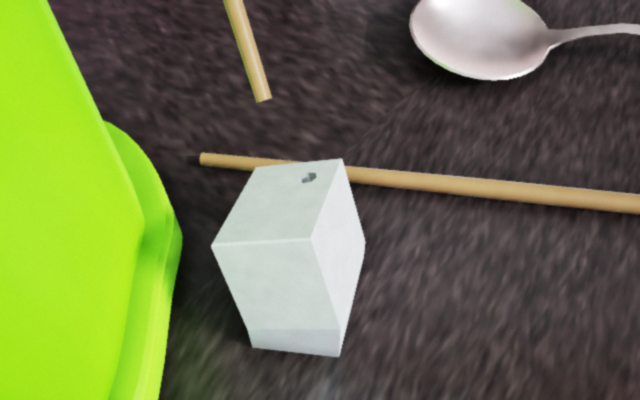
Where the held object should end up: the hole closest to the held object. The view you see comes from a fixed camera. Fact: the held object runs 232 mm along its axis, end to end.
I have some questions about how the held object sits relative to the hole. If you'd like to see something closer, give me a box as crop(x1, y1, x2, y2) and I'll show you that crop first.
crop(160, 0, 420, 260)
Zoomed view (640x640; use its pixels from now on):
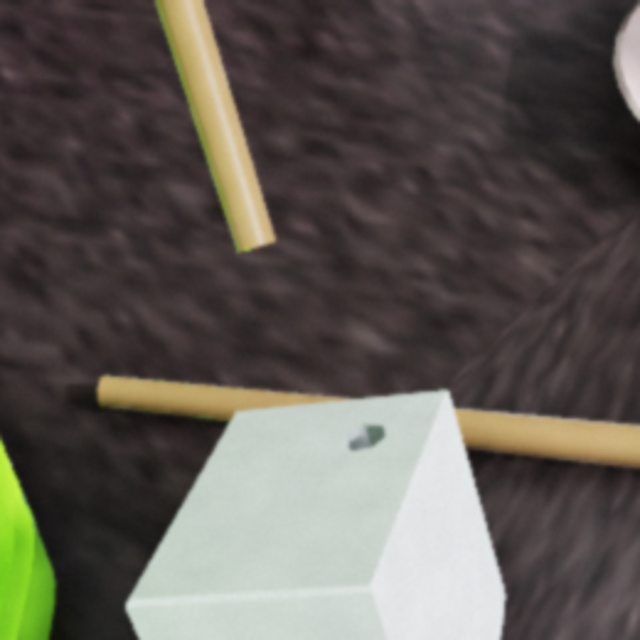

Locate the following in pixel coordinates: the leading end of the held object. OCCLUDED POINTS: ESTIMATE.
[257, 246]

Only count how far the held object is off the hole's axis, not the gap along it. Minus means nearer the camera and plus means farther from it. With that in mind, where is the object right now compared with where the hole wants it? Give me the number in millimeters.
+5 mm

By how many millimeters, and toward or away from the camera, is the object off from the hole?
5 mm away from the camera.

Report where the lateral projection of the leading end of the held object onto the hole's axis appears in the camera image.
[304, 250]

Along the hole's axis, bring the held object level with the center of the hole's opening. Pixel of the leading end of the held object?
[319, 429]

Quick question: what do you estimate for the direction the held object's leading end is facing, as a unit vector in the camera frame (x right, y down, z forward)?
[0.29, 0.95, 0.14]

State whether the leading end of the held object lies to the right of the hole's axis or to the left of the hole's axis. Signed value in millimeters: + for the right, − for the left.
-5

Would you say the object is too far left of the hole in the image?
Yes

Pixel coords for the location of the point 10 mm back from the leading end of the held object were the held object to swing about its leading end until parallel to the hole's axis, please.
[230, 163]

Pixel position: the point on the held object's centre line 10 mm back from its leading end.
[230, 158]

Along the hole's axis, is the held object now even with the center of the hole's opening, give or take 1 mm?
no

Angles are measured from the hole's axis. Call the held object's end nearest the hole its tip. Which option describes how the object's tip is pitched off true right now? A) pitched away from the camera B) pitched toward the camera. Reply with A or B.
B

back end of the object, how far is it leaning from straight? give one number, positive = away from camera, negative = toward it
+24°

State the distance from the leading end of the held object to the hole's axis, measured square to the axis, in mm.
7
